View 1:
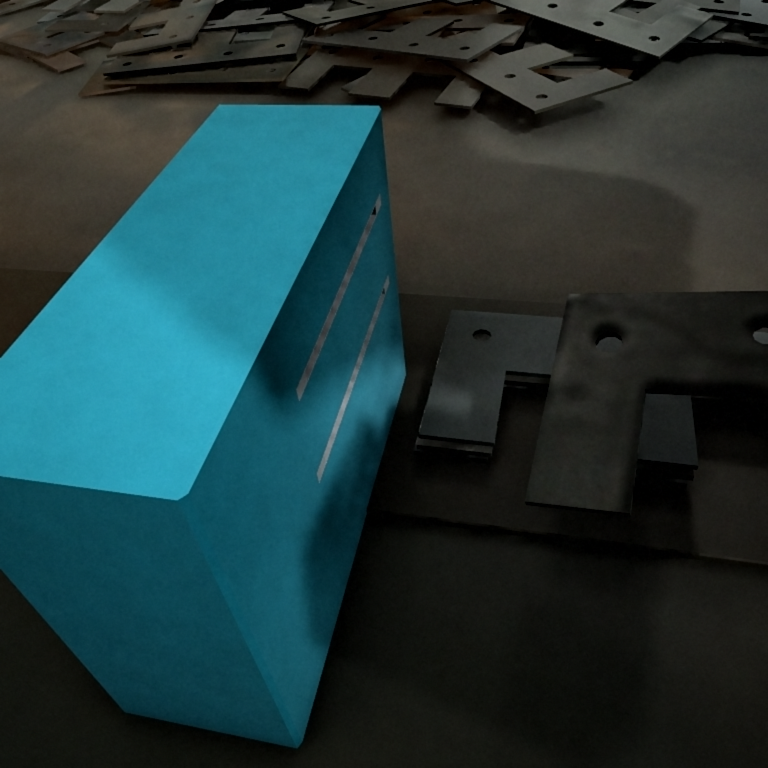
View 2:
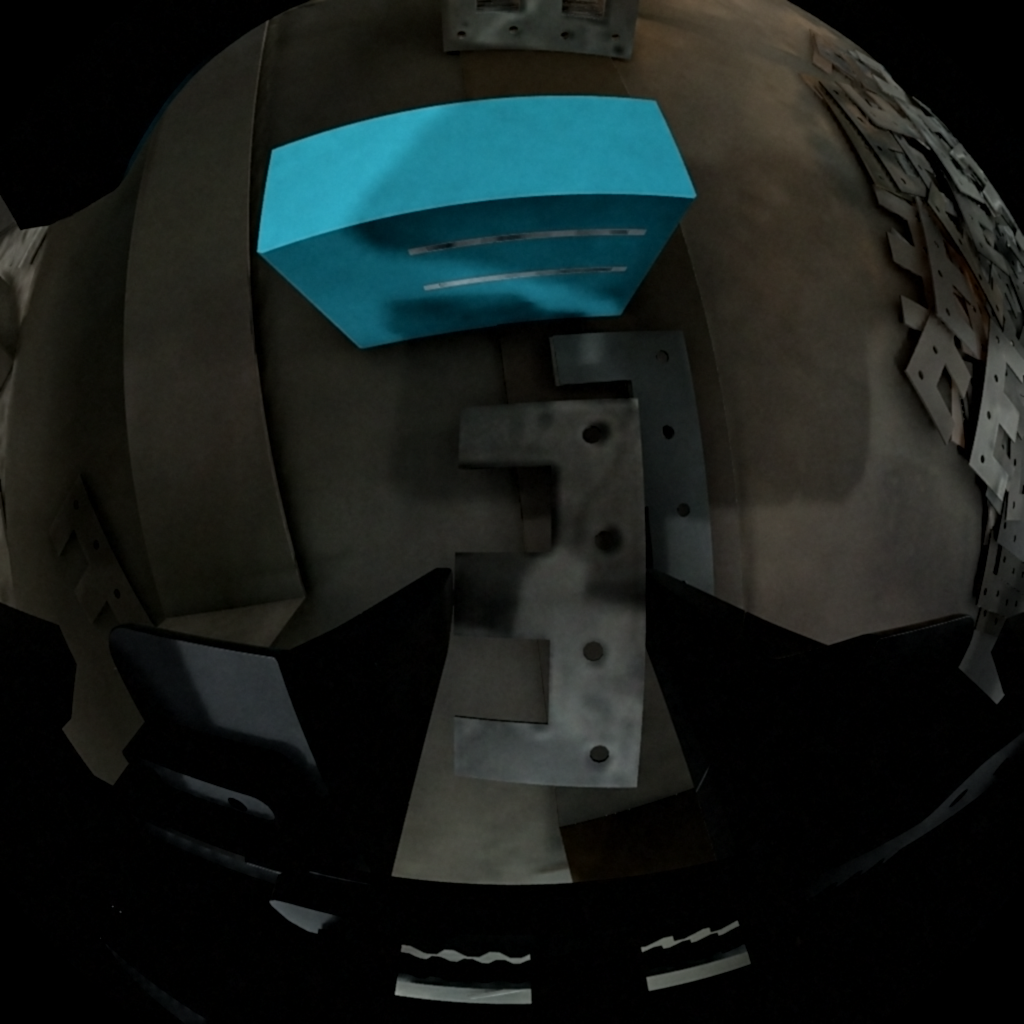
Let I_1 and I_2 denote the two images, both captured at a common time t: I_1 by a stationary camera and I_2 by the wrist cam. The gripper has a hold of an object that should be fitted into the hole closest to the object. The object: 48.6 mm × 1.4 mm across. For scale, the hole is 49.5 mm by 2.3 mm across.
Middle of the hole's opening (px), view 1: (358, 364)
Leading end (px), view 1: (548, 390)
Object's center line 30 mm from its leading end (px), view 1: (719, 398)
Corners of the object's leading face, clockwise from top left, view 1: (567, 293), (569, 298), (526, 505), (524, 501)
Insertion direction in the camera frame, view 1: [-0.97, -0.09, 0.22]
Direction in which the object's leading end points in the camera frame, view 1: [-0.90, -0.04, 0.44]
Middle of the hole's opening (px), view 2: (526, 274)
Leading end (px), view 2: (547, 402)
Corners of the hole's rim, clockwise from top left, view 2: (439, 283), (612, 267), (610, 271), (440, 287)
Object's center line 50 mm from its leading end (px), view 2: (547, 591)
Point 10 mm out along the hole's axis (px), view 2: (531, 305)
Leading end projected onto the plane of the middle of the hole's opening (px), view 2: (528, 279)
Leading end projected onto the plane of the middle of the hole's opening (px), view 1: (360, 373)
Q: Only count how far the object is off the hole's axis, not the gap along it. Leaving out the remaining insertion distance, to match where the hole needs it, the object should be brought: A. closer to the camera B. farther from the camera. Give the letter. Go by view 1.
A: A
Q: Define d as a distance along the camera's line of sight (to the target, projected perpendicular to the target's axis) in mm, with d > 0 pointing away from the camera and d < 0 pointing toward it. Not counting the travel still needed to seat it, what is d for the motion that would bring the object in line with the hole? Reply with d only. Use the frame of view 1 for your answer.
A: -2.5
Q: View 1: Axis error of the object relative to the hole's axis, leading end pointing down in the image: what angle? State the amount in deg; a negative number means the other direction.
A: 2.7
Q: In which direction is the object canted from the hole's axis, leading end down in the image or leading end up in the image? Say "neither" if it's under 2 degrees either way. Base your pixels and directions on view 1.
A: Down
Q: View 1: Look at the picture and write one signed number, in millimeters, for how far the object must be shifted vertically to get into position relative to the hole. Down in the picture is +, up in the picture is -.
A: -1.8 mm
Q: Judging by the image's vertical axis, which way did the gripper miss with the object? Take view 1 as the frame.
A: Down
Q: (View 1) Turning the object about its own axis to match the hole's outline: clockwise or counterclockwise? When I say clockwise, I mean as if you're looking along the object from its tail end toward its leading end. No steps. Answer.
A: Clockwise
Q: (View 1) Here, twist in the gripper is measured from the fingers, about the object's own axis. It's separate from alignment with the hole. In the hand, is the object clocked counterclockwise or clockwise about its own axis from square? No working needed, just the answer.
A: Counterclockwise
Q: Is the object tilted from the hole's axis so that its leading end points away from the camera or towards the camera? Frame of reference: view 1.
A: Away
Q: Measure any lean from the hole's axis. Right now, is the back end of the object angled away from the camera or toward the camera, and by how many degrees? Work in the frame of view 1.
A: Toward the camera, 13.9 degrees
